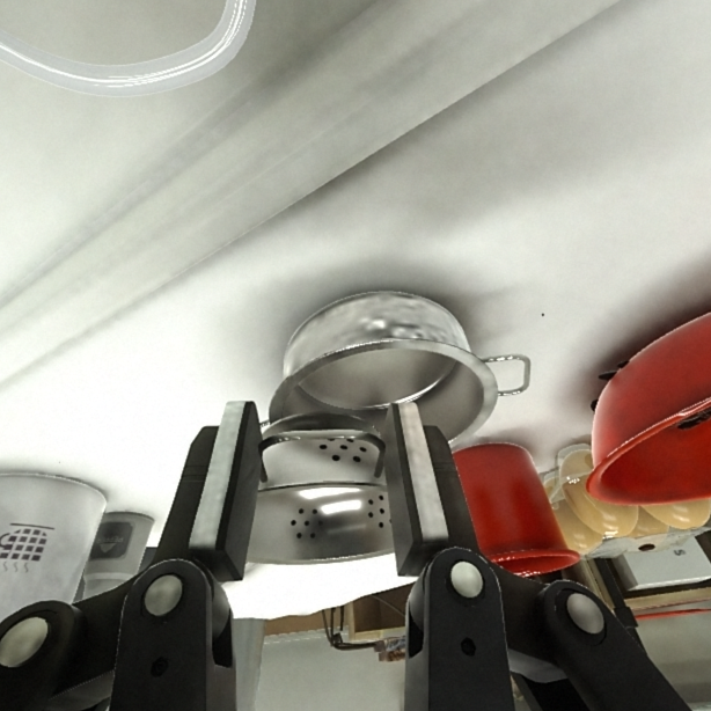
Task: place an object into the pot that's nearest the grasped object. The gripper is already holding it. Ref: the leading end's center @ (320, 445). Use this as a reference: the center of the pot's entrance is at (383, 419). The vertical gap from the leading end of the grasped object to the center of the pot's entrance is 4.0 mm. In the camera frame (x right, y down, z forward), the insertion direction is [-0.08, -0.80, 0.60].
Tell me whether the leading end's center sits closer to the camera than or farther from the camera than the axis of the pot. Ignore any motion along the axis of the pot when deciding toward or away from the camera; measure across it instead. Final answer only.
Farther

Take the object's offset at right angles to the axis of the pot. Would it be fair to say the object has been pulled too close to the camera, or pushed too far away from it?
pushed

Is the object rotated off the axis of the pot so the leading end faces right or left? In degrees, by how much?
0°

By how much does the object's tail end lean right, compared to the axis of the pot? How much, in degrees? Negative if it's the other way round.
0

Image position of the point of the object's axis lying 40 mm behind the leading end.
(322, 534)

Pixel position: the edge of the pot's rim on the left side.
(281, 428)

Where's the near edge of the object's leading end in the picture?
(313, 411)

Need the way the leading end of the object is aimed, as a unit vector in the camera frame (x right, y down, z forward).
[-0.08, -0.79, 0.61]

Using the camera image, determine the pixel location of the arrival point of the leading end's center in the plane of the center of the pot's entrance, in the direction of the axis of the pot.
(320, 437)
